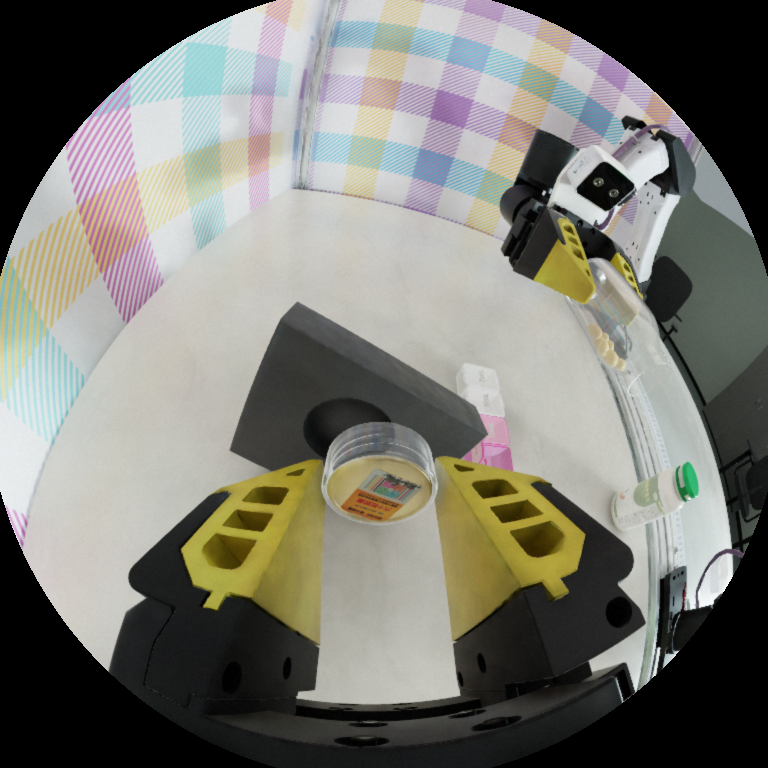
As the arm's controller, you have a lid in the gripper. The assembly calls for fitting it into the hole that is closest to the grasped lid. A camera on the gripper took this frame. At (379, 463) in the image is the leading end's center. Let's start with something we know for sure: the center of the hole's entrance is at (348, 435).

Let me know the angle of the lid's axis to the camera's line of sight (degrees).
45 deg

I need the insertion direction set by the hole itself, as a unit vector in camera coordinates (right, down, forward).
[-0.02, -0.54, 0.84]

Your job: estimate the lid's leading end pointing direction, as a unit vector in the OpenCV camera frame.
[-0.02, -0.47, 0.88]

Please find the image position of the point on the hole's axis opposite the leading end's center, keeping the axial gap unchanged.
(344, 468)

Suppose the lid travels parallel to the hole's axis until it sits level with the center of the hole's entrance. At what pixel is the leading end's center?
(379, 429)

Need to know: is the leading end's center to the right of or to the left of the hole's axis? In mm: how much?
Right, 12.9 mm

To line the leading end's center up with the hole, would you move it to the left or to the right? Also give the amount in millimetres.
Left, 12.9 mm

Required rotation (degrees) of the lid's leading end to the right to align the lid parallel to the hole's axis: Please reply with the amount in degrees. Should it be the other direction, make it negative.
0

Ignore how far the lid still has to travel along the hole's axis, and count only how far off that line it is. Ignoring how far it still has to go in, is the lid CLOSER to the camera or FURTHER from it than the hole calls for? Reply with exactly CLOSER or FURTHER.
CLOSER

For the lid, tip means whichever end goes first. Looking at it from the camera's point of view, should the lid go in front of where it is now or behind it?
behind

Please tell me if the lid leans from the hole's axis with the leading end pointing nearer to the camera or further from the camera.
Further

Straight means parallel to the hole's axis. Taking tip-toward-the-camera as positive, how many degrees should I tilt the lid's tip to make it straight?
4 degrees
